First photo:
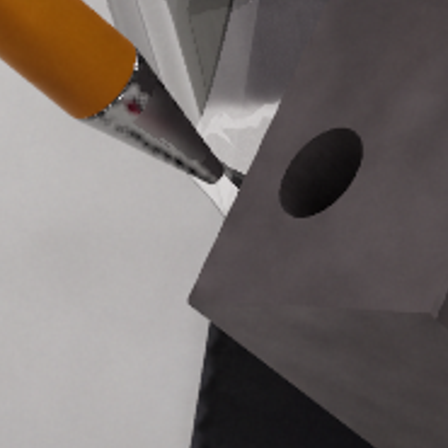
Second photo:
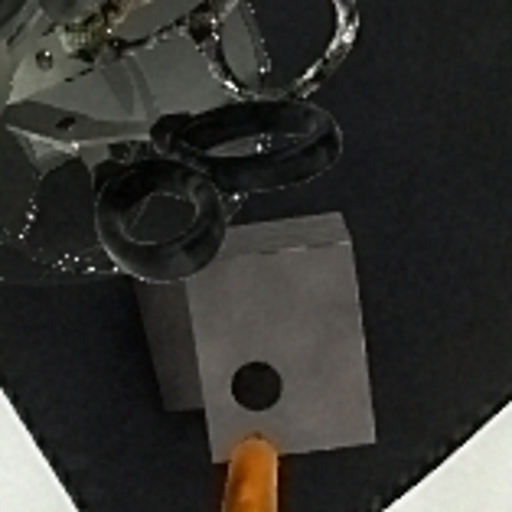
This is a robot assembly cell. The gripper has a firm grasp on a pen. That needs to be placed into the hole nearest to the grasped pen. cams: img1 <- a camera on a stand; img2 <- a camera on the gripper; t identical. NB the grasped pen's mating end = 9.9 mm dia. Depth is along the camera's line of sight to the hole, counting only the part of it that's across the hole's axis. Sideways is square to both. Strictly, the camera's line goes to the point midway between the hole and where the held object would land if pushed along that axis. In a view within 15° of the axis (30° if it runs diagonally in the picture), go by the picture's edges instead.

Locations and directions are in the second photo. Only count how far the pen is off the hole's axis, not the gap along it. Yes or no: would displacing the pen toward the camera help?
Yes
